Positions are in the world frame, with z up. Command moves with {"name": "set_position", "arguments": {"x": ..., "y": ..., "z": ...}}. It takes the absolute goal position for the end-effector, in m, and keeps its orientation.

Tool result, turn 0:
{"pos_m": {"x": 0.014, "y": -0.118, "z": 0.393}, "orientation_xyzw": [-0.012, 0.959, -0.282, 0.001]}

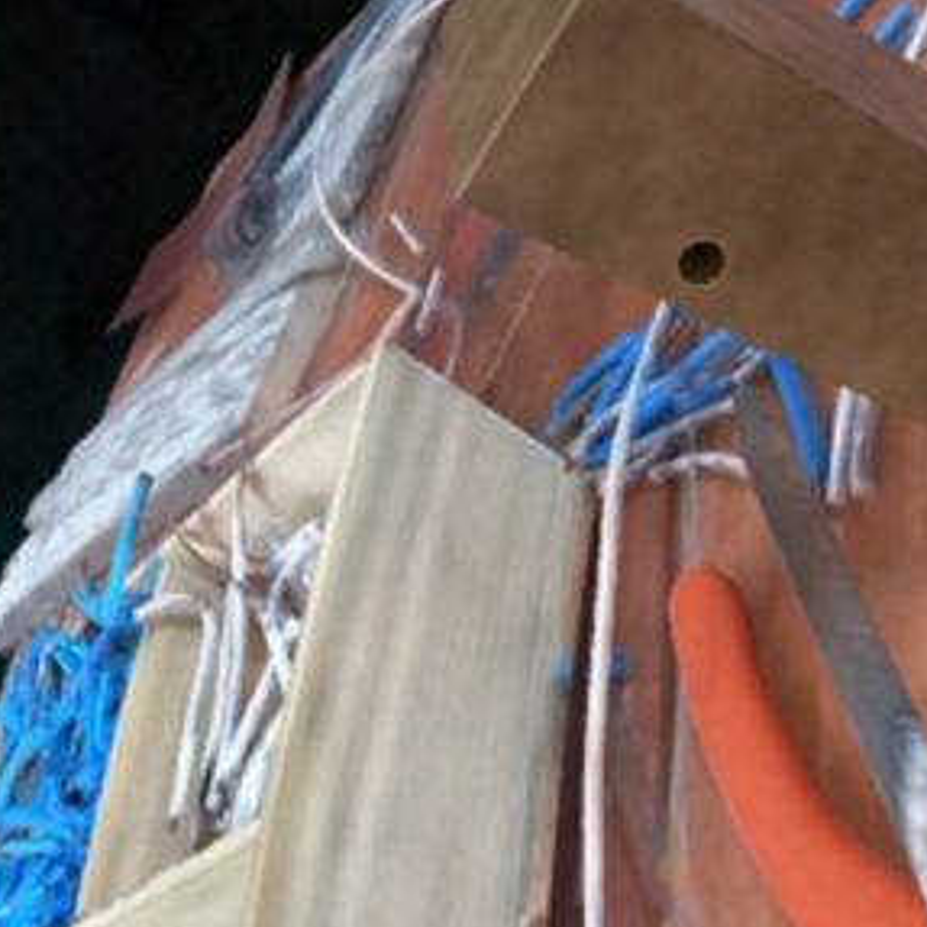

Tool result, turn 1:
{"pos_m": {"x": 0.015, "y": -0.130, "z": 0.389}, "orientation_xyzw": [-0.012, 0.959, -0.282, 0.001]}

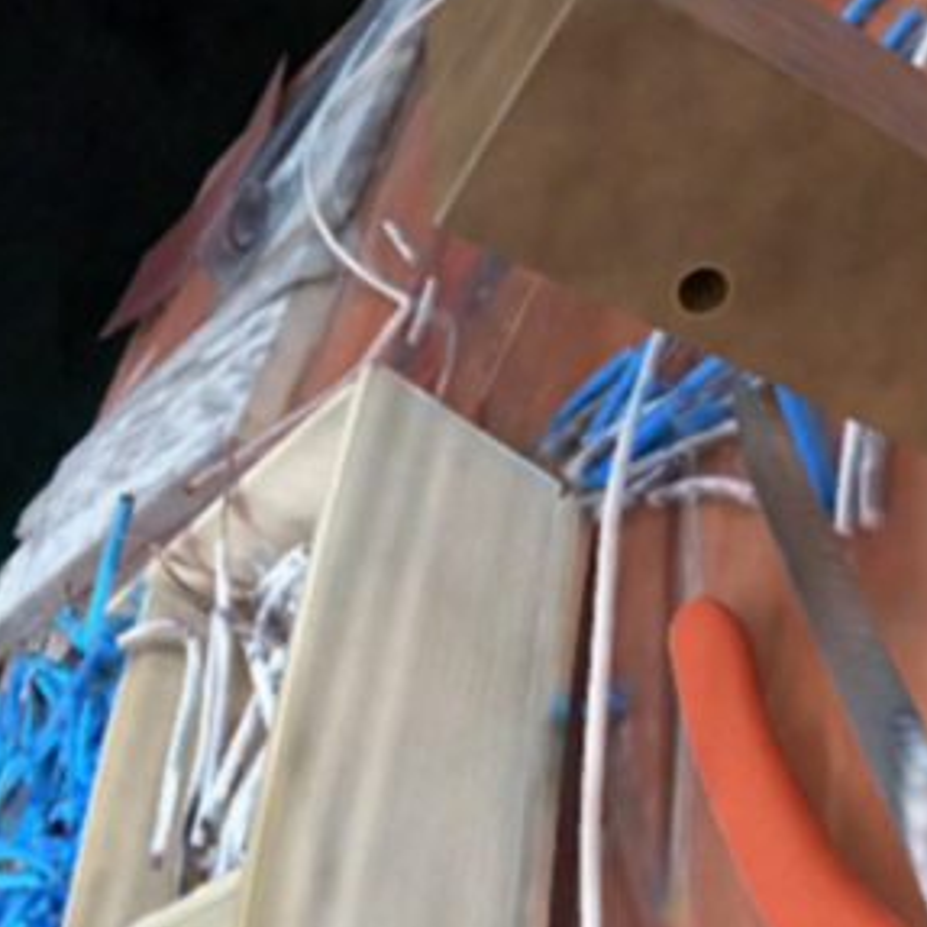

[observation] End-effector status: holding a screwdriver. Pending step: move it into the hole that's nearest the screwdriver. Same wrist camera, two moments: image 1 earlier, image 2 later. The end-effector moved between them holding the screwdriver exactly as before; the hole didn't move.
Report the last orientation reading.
[-0.012, 0.959, -0.282, 0.001]
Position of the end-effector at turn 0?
{"x": 0.014, "y": -0.118, "z": 0.393}
